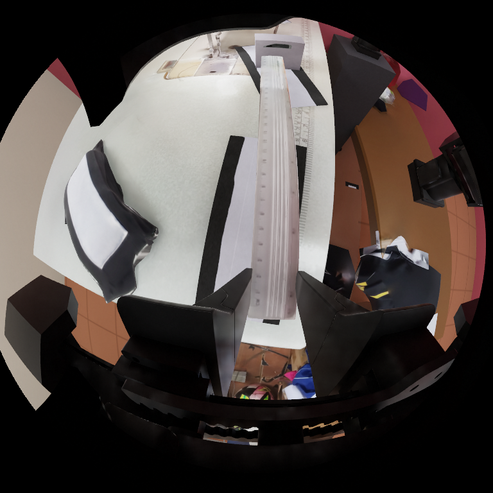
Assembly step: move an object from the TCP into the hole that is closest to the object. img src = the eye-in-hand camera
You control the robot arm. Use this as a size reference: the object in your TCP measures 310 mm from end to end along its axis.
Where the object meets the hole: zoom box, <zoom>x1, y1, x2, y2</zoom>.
<zoom>220, 10, 320, 110</zoom>
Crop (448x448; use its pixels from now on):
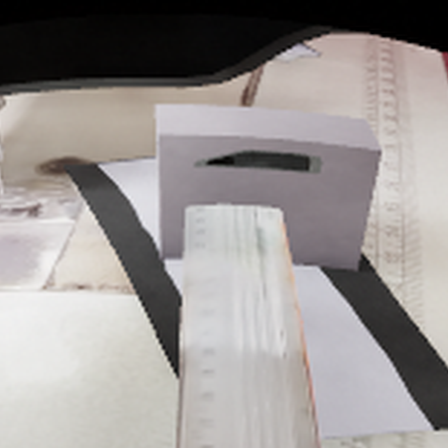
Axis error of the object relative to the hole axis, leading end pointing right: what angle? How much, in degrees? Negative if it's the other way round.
1
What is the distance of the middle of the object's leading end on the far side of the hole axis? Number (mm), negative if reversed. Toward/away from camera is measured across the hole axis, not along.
3.1
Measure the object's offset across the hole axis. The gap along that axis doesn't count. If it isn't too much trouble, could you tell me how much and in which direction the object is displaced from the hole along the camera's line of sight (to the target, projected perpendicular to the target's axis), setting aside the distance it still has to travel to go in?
3.1 mm away from the camera
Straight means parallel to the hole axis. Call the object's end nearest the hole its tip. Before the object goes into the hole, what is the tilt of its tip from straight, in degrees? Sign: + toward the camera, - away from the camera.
-7°
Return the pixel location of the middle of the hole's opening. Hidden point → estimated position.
(258, 159)
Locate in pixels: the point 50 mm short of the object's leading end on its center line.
(238, 268)
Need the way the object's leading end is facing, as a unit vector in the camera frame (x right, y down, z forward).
[0.06, -0.99, 0.15]
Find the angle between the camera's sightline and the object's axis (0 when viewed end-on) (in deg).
22°
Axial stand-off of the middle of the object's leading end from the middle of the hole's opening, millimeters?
Can't tell exactly at this size: roughly 20 to 54 mm. A closer look would settle it.
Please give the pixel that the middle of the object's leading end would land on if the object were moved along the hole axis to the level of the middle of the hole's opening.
(226, 170)
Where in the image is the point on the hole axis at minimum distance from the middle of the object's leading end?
(268, 196)
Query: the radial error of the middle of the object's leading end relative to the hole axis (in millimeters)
11.6 mm
